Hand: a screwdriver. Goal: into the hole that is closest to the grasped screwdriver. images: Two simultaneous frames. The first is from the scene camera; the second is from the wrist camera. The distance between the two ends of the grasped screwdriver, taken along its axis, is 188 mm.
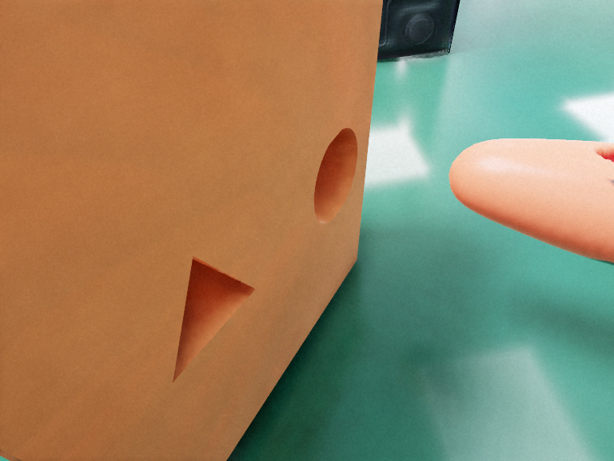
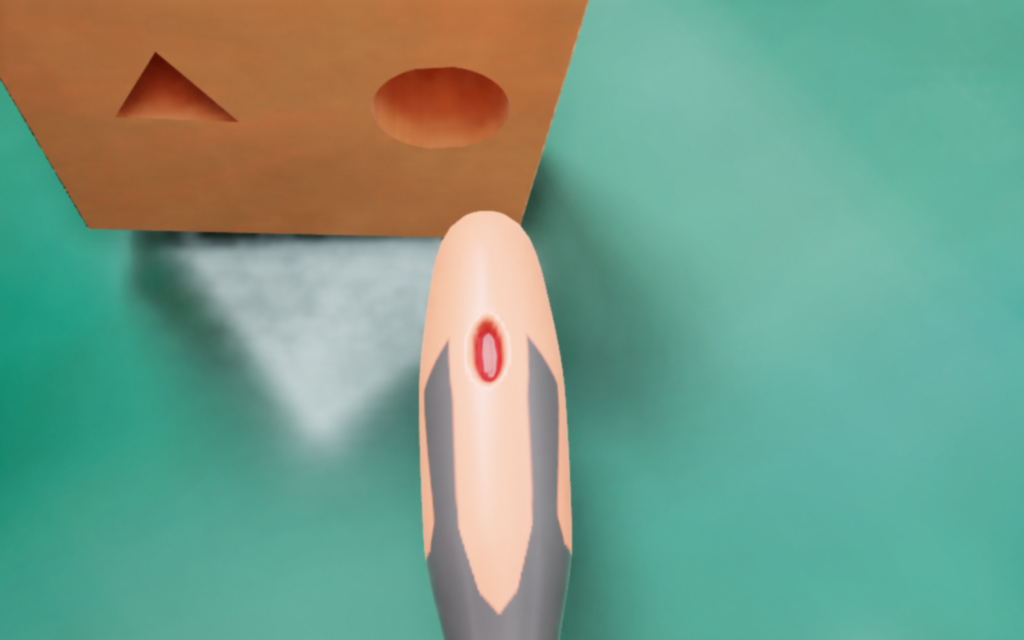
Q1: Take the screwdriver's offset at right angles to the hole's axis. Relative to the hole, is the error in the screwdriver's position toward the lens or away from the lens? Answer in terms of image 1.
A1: Away from the lens
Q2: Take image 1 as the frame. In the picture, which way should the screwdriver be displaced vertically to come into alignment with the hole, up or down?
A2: Down
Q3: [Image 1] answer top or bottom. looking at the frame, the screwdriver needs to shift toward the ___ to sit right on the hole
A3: bottom
